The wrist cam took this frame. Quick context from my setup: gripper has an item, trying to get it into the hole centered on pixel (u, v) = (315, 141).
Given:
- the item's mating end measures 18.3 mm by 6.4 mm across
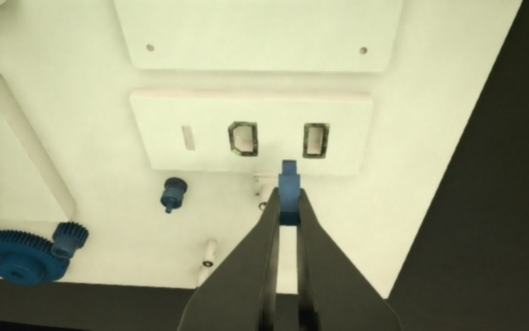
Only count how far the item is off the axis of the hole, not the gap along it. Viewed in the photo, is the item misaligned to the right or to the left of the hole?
Left
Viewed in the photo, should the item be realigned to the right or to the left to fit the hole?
Right
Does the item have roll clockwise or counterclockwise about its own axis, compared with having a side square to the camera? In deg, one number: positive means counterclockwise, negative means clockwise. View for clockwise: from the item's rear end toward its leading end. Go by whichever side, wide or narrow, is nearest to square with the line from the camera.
-1
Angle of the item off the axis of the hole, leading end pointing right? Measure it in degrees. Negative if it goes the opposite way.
-1
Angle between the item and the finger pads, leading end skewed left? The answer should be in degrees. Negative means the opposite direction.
0
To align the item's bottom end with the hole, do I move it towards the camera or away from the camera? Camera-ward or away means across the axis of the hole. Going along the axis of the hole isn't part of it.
Away
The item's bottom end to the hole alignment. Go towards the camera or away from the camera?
Away
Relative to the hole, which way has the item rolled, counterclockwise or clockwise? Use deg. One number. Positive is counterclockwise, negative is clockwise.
0
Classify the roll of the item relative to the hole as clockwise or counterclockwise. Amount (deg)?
0°
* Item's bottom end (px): [288, 174]
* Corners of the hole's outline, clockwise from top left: [308, 126], [324, 127], [320, 155], [306, 155]
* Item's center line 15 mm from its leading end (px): [288, 198]
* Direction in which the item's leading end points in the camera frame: [0.05, -0.71, 0.70]
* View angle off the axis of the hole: 42°
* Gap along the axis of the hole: 25.1 mm
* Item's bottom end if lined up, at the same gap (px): [316, 177]
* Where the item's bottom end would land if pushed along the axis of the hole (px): [290, 138]
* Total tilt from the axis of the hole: 1°
